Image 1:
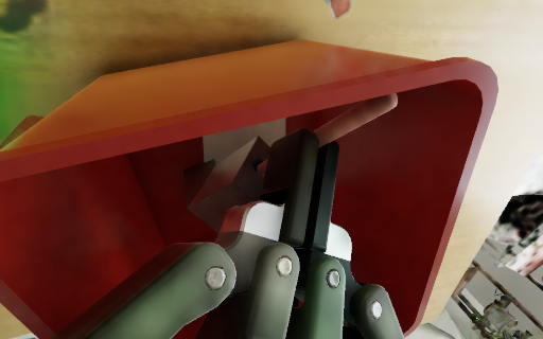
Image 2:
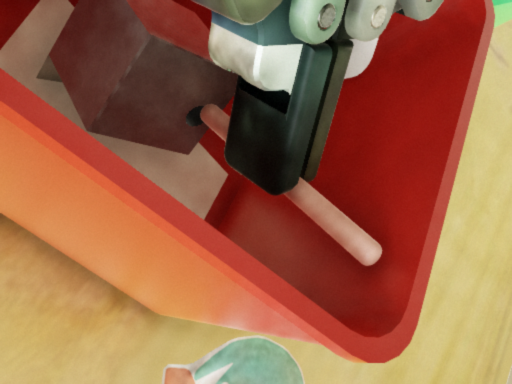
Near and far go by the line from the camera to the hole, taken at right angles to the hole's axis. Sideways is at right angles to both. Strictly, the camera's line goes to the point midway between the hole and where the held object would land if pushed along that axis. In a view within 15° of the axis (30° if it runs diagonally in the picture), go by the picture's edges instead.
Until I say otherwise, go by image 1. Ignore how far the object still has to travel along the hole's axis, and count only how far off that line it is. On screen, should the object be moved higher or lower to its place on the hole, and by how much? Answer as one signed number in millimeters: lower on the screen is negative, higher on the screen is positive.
+2 mm
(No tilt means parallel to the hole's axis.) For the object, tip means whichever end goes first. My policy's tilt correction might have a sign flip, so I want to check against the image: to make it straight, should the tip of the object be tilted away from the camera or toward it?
The tip should be tilted toward the camera.
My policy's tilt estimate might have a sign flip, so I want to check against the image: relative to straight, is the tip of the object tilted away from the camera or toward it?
The tip is tilted away from the camera.
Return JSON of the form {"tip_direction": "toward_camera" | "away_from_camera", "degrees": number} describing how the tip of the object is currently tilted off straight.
{"tip_direction": "away_from_camera", "degrees": 10.7}
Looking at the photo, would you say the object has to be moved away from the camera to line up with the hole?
Yes
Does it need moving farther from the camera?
Yes.
